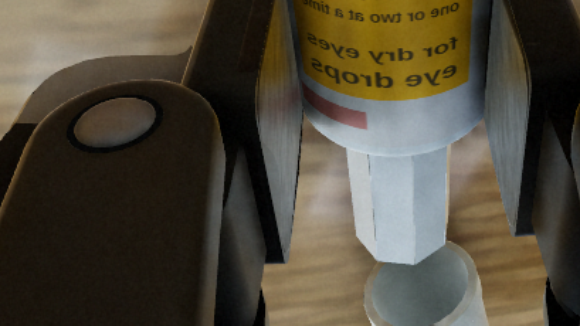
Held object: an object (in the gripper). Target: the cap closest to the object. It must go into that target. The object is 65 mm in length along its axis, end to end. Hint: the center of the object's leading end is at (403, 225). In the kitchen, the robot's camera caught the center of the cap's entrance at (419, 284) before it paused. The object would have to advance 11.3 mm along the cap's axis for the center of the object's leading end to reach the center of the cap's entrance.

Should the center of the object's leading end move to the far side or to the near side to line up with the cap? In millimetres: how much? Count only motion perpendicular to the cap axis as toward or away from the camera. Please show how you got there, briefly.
Leading end at (403, 225), cap at (419, 284)
Gap along the axis ≈ 11.3 mm
Pushed straight in, it lands at (419, 269)
Its miss has a component of 13.1 px to the far side
Scale that way ≈ 4.75 px/mm
Offset = 13.1 / 4.75 = 2.8 mm
=> 2.8 mm to the near side

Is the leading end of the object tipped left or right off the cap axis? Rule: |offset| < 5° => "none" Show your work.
Leading end at (403, 225)
30 mm back along its center line: (397, 85)
If it were straight, that would be at (346, 76)
The difference has a component of 43.1 px right
At about 7.58 px/mm, that's 43.1 / 7.58 = 5.7 mm
Its rear end leans asin(5.7 / 30) = 11° that way, so its leading end points left
=> left

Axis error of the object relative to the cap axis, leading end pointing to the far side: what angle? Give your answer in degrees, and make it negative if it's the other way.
9

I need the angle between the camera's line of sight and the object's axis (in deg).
36

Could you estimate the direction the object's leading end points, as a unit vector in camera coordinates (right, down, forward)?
[-0.01, 0.76, 0.65]

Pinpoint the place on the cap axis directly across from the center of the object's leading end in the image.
(402, 239)

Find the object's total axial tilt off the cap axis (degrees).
14
